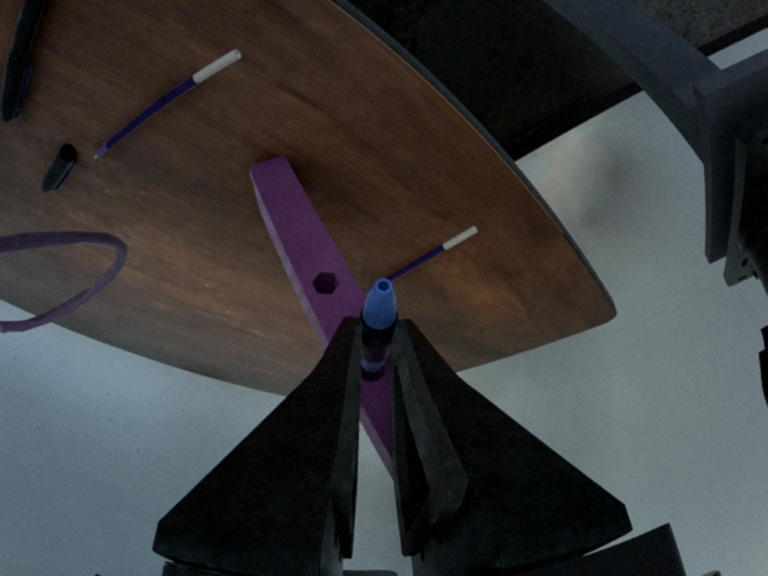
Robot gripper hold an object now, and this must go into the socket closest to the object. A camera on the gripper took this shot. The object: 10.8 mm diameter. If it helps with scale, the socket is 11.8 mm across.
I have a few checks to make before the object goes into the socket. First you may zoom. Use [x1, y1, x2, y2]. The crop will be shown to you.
[330, 300, 430, 400]
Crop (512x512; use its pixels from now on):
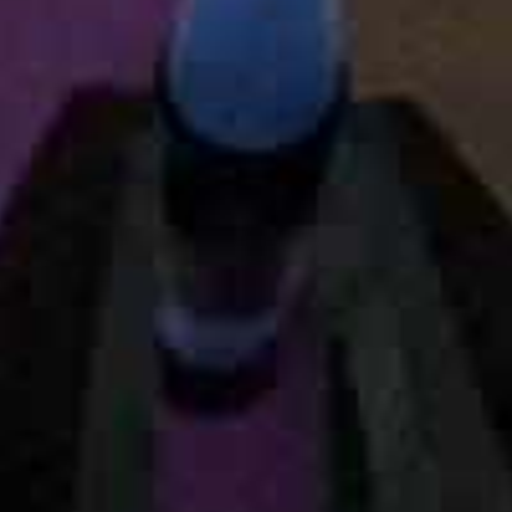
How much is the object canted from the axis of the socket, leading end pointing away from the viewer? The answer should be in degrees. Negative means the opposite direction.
-1
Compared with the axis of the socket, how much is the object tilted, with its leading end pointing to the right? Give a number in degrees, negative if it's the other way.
0
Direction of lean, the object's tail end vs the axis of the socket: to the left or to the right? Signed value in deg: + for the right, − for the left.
0
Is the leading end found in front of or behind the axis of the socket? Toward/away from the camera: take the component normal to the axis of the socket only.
behind
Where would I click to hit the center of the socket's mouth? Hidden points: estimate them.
[208, 339]
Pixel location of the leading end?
[215, 312]
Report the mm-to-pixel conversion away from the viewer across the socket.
13.1
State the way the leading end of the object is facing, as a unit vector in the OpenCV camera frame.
[-0.08, 0.51, 0.86]
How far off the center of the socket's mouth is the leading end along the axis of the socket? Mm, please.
0.4 mm
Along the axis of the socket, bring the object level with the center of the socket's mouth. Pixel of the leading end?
[215, 314]
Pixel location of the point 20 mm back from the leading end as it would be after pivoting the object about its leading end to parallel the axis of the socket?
[229, 210]
